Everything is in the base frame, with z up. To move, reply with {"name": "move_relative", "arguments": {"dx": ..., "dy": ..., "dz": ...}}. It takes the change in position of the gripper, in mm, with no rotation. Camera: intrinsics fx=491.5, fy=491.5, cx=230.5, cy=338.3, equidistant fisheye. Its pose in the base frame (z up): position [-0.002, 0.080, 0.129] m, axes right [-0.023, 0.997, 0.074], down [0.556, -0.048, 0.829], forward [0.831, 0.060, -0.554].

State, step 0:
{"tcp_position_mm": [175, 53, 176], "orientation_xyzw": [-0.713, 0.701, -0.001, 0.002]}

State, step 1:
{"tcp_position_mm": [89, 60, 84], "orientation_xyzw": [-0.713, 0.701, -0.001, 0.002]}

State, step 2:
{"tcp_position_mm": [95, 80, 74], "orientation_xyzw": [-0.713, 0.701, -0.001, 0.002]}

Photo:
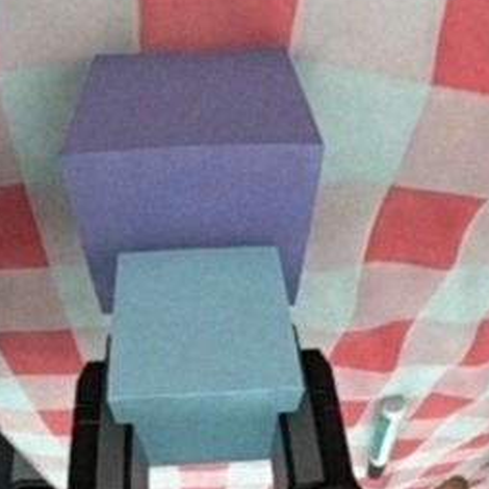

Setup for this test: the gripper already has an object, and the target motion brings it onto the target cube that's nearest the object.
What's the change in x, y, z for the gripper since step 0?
[-80, 27, -102]

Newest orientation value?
[-0.713, 0.701, -0.001, 0.002]

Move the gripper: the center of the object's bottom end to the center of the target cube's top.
{"name": "move_relative", "arguments": {"dx": -18, "dy": 0, "dz": -2}}

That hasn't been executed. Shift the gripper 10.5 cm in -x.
{"name": "move_relative", "arguments": {"dx": -105, "dy": 0, "dz": 0}}
